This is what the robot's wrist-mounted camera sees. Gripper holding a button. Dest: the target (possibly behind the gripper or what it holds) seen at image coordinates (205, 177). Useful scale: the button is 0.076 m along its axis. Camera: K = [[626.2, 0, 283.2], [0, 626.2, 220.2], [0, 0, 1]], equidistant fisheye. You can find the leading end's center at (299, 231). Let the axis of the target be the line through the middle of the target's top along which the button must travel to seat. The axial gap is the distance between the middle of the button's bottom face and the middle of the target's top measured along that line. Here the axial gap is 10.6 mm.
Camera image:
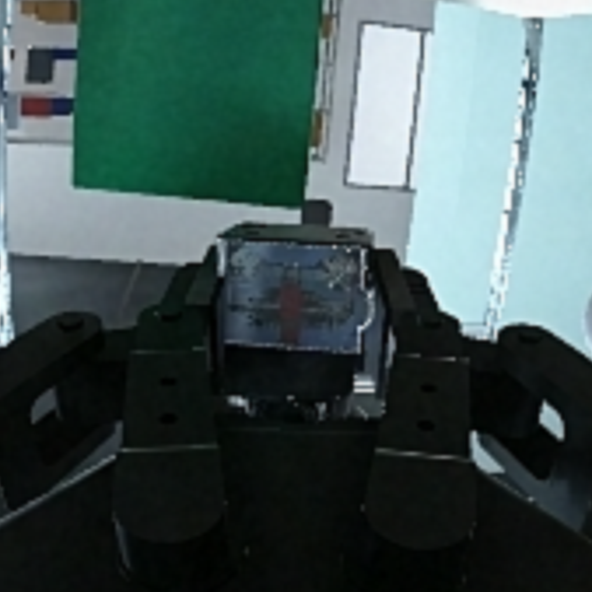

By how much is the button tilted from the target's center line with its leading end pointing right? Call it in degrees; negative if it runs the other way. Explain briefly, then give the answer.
Leading end at (299, 231)
30 mm back along its center line: (294, 353)
If it were straight, that would be at (288, 347)
The difference has a component of 5.5 px right
At about 4.06 px/mm, that's 5.5 / 4.06 = 1.4 mm
Its back end leans asin(1.4 / 30) = 3° that way, so its leading end points left
Final answer: -3

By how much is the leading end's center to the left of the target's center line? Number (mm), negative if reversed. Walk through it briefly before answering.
Leading end at (299, 231), target at (205, 177)
Gap along the axis ≈ 10.6 mm
Pushed straight on, it lands at (303, 186)
Its miss has a component of 99.1 px right
Scale that way ≈ 4.34 px/mm
Offset = 99.1 / 4.34 = 22.8 mm
Final answer: -22.8

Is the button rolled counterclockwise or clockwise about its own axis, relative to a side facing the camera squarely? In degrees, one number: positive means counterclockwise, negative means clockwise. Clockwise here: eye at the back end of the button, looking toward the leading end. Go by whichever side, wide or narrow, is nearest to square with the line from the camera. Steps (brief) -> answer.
Across its leading end, its midline runs from (226, 227) to (374, 235)
Square to the camera, that would run from (224, 228) to (374, 234)
So it's rolled about 7° counterclockwise
Final answer: +7

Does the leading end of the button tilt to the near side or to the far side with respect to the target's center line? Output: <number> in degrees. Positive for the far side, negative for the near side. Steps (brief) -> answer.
Leading end at (299, 231)
30 mm back along its center line: (294, 353)
If it were straight, that would be at (288, 347)
The difference has a component of 6.5 px to the near side
At about 1.78 px/mm, that's 6.5 / 1.78 = 3.7 mm
Its back end leans asin(3.7 / 30) = 7° that way, so its leading end points to the far side
Final answer: +7

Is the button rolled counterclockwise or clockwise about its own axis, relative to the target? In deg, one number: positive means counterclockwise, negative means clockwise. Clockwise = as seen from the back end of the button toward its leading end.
+6

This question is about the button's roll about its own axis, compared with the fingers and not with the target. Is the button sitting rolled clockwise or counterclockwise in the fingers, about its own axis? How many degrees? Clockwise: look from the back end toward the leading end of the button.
7 degrees counterclockwise
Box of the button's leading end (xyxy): [211, 220, 374, 244]
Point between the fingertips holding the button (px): (300, 291)
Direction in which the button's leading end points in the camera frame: [0.04, -0.99, -0.12]
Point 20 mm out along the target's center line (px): (200, 260)
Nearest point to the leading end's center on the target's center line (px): (202, 222)
